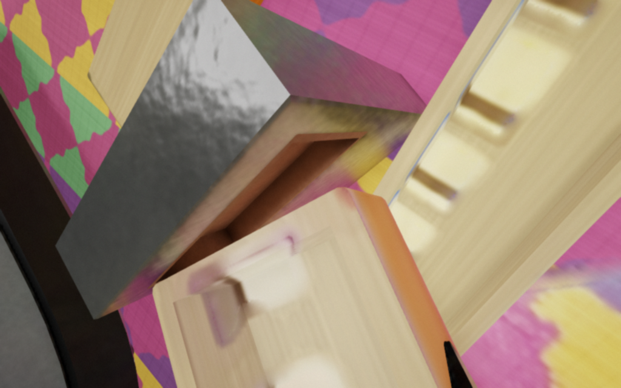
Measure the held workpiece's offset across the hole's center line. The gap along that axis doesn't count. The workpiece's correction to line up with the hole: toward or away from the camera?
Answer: Away
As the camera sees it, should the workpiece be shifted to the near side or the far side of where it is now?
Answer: the far side
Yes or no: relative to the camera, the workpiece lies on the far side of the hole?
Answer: No
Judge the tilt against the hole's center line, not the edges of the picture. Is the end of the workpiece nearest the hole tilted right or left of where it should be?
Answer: right
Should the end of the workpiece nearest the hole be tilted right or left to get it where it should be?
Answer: left
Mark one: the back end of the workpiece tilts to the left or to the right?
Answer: left
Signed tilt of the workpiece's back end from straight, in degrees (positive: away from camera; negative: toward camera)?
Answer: -2.8°
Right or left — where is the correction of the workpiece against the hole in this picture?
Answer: Right
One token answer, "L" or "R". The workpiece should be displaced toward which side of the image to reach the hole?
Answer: R
